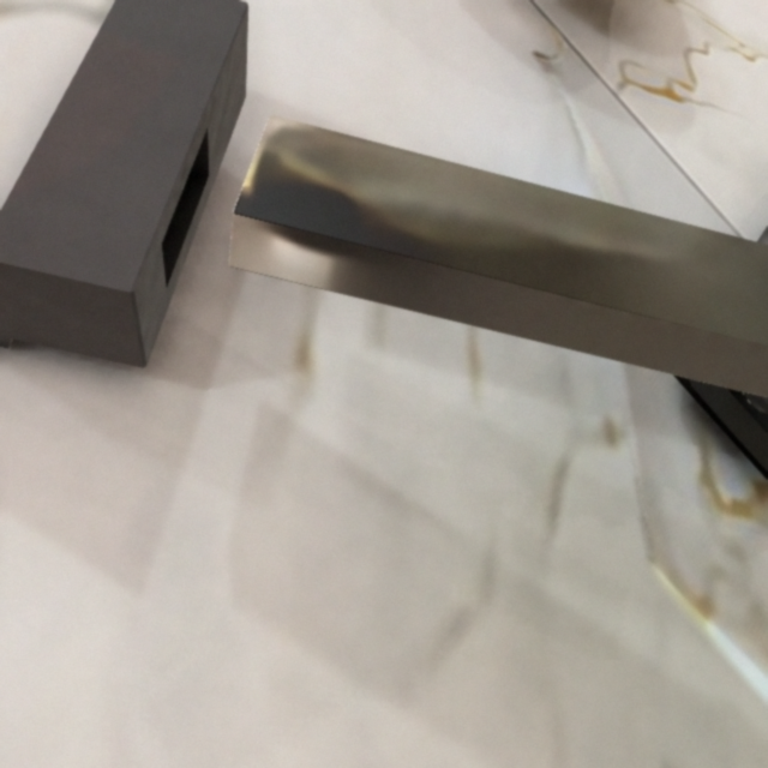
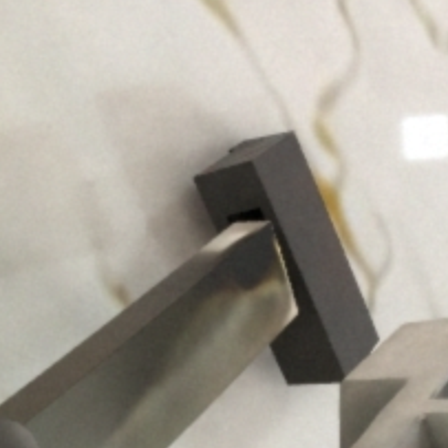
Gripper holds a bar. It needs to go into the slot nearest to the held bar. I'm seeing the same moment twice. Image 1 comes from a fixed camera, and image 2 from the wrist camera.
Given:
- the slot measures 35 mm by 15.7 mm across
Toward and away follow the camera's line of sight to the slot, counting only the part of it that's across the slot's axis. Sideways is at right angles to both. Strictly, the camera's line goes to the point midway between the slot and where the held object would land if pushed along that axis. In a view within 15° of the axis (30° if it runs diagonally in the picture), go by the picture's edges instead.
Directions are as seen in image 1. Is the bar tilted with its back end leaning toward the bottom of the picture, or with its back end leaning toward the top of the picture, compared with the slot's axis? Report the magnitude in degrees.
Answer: 0°
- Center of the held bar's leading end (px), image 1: (249, 188)
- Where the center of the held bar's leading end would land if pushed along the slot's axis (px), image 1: (183, 172)
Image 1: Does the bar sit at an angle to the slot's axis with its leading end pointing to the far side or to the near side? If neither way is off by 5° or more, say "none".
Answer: none
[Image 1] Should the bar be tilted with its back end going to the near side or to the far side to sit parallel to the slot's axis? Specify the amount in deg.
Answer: Near side, 1°
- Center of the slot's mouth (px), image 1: (187, 206)
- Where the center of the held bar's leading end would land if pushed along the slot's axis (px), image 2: (287, 248)
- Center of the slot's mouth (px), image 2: (262, 256)
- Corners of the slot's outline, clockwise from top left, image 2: (225, 215), (259, 207), (298, 296), (264, 300)
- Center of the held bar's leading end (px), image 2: (267, 267)
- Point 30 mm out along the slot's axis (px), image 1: (318, 238)
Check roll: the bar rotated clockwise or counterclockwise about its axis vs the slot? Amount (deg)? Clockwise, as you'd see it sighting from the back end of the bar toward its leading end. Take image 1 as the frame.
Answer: Clockwise, 9°
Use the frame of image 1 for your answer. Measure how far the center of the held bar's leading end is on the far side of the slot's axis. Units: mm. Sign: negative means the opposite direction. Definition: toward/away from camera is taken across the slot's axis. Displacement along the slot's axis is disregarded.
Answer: -9.9
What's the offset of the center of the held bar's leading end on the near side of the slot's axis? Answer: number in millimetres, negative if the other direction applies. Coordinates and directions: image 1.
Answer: 9.9
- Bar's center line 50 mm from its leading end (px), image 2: (174, 352)
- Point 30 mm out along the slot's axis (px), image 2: (214, 298)
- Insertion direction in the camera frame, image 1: [-0.97, -0.22, -0.07]
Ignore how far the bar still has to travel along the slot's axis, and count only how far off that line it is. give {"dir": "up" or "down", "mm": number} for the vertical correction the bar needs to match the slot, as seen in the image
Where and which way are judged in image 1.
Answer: {"dir": "down", "mm": 7.0}
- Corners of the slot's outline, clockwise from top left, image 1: (207, 126), (209, 175), (166, 288), (161, 243)
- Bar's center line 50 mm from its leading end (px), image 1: (476, 245)
